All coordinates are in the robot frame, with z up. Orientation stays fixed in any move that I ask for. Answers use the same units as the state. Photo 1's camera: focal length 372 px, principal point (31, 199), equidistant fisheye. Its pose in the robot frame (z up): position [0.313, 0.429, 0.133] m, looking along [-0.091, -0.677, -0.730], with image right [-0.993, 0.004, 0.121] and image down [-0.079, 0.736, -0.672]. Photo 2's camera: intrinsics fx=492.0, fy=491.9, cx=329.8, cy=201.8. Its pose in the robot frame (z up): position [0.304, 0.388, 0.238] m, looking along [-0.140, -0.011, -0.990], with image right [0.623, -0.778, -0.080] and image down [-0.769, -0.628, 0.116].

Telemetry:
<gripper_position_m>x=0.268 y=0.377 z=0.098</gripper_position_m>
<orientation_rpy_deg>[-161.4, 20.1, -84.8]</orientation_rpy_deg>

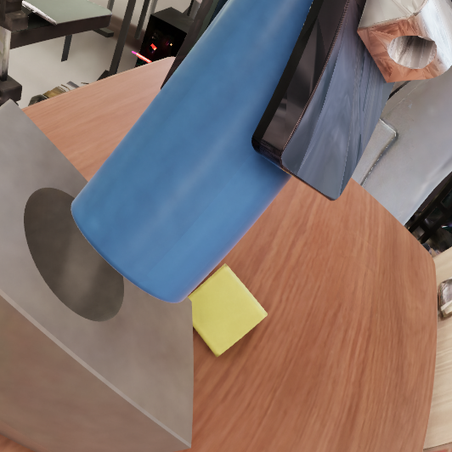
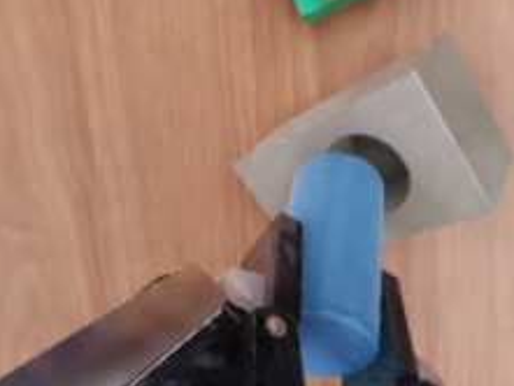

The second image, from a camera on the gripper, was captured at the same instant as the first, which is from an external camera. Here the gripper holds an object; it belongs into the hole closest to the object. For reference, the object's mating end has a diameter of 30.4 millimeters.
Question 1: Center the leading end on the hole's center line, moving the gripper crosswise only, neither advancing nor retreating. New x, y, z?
x=0.270 y=0.372 z=0.099

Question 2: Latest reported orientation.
[-161.4, 20.1, -84.8]
